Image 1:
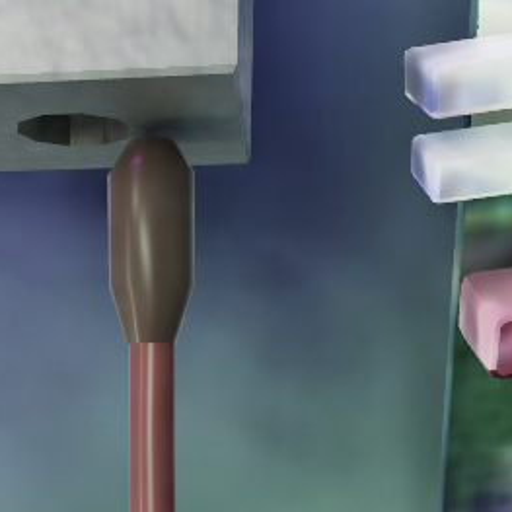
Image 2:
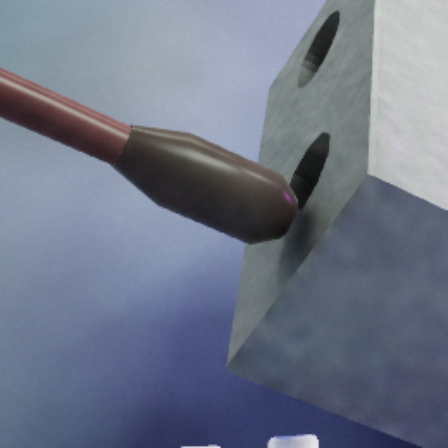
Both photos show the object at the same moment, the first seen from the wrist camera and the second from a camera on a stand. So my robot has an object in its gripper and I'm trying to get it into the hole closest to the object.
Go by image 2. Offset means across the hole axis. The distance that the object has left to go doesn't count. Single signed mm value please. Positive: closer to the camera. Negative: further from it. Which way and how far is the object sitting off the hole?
6

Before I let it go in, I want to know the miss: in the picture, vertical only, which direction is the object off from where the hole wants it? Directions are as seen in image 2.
Down
